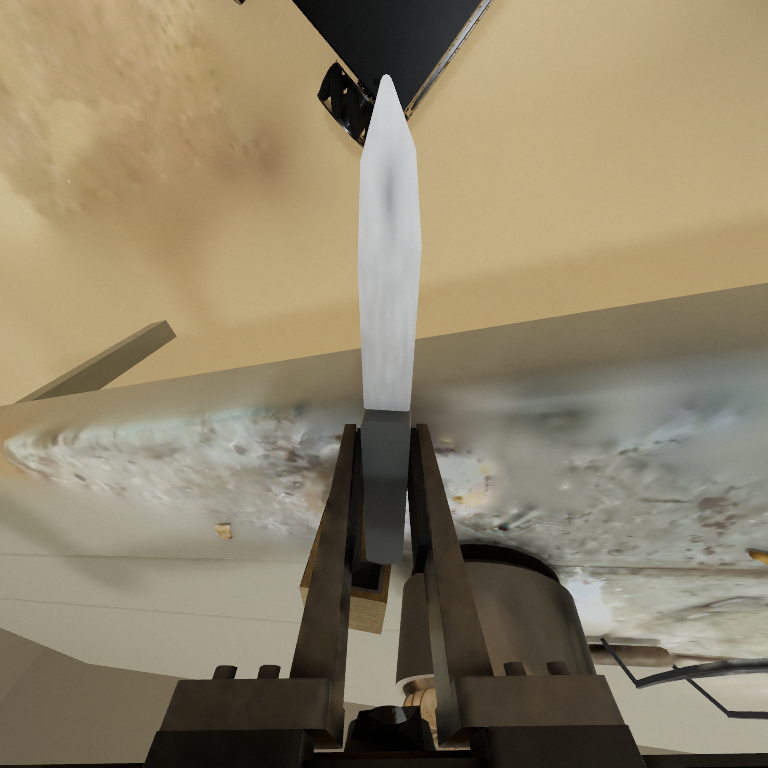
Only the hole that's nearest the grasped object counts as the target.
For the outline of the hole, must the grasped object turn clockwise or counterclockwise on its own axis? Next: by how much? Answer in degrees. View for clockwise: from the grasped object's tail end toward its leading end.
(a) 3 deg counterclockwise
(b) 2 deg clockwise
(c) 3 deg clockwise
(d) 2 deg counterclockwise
c
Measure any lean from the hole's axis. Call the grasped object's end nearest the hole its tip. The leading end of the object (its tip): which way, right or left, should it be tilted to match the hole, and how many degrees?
Left, 4°
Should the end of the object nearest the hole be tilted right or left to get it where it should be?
left
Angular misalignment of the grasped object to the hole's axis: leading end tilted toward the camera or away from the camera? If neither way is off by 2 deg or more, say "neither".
neither
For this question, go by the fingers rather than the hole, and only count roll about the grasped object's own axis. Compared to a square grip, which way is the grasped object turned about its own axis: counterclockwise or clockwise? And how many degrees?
Clockwise, 5 deg
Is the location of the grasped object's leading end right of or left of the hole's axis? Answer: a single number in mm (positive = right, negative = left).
10.6
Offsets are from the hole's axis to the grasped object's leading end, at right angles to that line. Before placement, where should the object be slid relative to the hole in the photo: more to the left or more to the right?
It should be slid more to the left.
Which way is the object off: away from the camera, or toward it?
away
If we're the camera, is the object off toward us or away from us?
away from us
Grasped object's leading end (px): (385, 552)
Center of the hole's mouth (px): (362, 574)
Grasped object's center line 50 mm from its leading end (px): (385, 495)
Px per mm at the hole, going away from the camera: 2.0
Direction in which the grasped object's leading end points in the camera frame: [0.00, 0.80, 0.60]
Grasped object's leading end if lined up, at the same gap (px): (363, 554)
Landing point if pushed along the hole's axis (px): (382, 571)
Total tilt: 4 deg
